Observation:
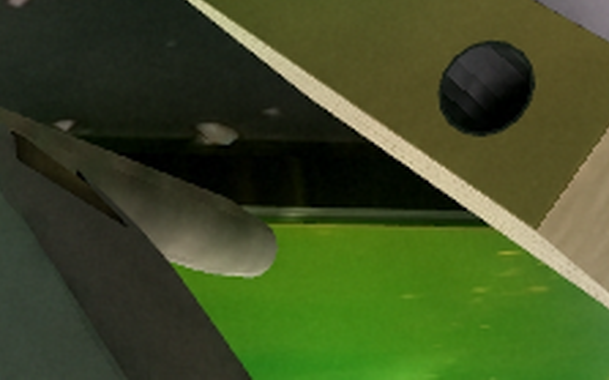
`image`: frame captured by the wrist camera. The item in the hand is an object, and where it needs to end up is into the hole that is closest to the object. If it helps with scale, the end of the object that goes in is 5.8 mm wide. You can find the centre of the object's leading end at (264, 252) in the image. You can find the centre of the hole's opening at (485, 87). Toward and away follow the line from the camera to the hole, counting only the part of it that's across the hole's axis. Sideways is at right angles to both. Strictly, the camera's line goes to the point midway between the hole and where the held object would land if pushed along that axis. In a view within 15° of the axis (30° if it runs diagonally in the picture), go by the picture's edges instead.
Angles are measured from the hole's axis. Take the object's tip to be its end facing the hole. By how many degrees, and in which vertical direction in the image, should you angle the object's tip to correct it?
6.0° down

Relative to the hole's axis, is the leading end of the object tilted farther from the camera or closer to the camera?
Farther

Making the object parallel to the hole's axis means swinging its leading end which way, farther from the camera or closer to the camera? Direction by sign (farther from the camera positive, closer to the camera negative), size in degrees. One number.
-6.7
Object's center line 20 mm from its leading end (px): (126, 204)
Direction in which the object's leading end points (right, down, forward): [0.57, 0.35, 0.75]
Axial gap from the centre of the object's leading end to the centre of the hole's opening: 16 mm
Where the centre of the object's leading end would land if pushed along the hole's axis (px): (357, 312)
